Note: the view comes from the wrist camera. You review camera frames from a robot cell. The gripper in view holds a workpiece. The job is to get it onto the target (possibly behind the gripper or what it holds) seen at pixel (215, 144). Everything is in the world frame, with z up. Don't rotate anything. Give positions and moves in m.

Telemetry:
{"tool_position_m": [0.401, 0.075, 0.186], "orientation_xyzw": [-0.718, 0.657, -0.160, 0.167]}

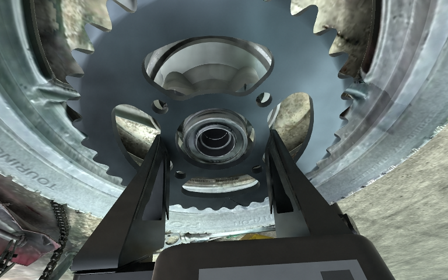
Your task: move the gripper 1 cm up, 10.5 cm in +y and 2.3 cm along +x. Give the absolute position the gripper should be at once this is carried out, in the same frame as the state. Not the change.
[0.424, 0.180, 0.196]
